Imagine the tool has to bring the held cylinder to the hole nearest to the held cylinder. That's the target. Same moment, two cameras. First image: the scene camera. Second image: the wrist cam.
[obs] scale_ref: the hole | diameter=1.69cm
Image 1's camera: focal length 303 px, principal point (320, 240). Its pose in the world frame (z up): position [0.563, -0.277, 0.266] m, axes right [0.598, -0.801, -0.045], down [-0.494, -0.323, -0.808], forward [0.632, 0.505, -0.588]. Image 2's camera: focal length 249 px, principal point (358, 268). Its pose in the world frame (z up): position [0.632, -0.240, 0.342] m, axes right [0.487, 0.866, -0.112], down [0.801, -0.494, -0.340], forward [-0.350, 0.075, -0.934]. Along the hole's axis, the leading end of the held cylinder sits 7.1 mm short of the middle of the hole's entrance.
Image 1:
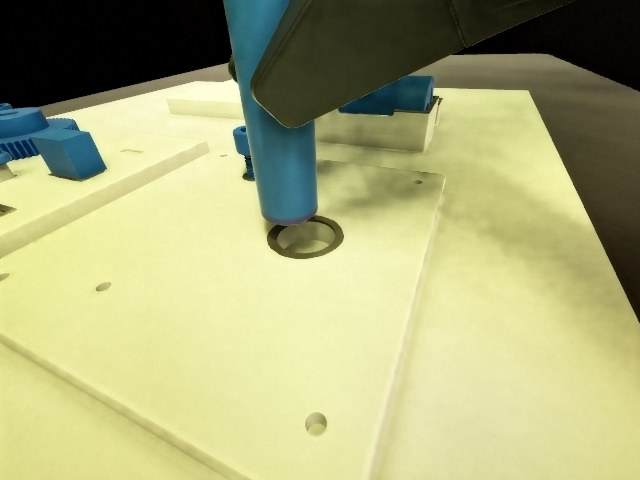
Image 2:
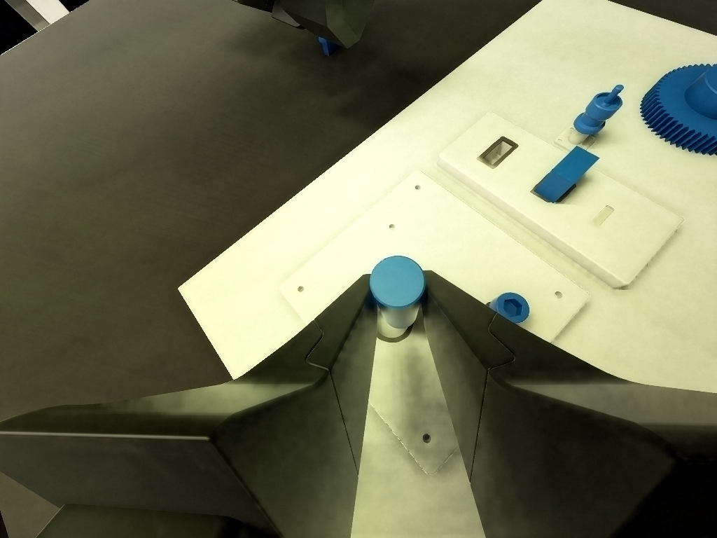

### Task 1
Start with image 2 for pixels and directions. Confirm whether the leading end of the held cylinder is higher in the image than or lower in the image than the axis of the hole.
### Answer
higher

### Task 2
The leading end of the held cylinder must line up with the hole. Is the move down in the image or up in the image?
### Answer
down

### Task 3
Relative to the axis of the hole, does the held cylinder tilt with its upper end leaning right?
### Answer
no
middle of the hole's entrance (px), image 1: (305, 234)
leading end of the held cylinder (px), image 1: (289, 209)
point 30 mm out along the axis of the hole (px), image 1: (296, 128)
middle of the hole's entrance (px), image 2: (391, 319)
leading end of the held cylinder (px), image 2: (399, 311)
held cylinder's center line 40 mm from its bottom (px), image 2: (397, 288)
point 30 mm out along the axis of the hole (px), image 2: (392, 308)
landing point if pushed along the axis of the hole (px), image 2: (398, 314)
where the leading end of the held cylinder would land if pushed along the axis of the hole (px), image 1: (292, 230)
